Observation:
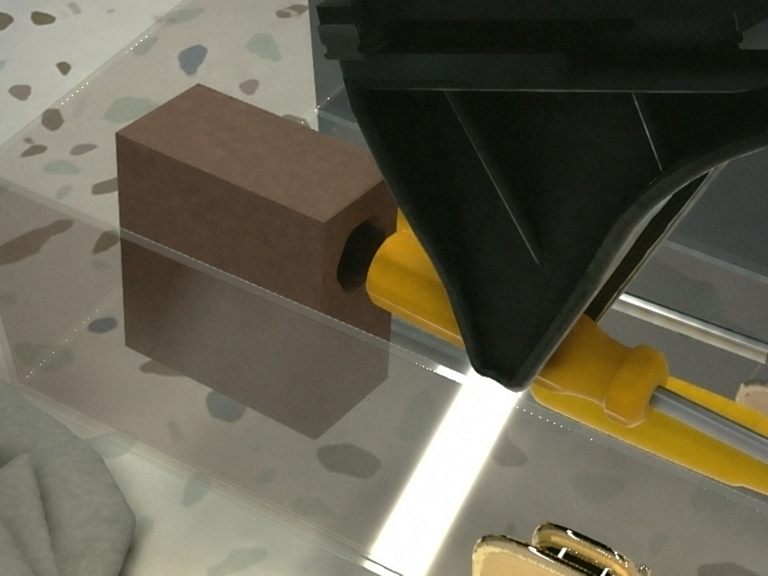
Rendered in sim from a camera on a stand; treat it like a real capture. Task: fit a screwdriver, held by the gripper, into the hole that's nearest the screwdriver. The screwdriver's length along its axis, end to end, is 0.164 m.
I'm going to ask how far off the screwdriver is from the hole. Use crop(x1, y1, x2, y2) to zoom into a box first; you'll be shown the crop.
crop(180, 100, 560, 480)
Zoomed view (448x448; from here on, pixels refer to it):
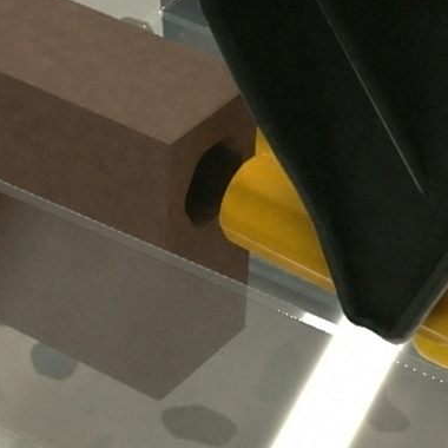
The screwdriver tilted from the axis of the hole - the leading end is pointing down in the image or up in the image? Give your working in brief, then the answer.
Leading end at [241, 193]
10 mm back along its center line: [285, 214]
If it were straight, that would be at [285, 212]
The difference has a component of 2.1 px down in the image
At about 5.38 px/mm, that's 2.1 / 5.38 = 0.4 mm
Its tail end leans asin(0.4 / 10) = 2° that way, so its leading end points up in the image
Answer: Up
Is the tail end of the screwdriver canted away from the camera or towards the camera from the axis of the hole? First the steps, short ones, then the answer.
If it were straight, the screwdriver would be seen about 64° from end-on
It's seen about 65° from end-on
Its tail end leans 65 - 64 = 1° away from the camera, so its leading end points towards the camera
Answer: Away
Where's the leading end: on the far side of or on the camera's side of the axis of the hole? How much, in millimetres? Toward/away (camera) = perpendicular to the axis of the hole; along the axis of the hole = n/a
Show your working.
Leading end at [241, 193], hole at [213, 182]
Gap along the axis ≈ 8.2 mm
Pushed straight in, it lands at [206, 177]
Its miss has a component of 8.8 px towards the camera
Scale that way ≈ 2.42 px/mm
Offset = 8.8 / 2.42 = 3.6 mm
Answer: Camera's side, 3.6 mm
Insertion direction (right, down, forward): [-0.82, -0.36, 0.44]
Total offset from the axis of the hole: 3.7 mm
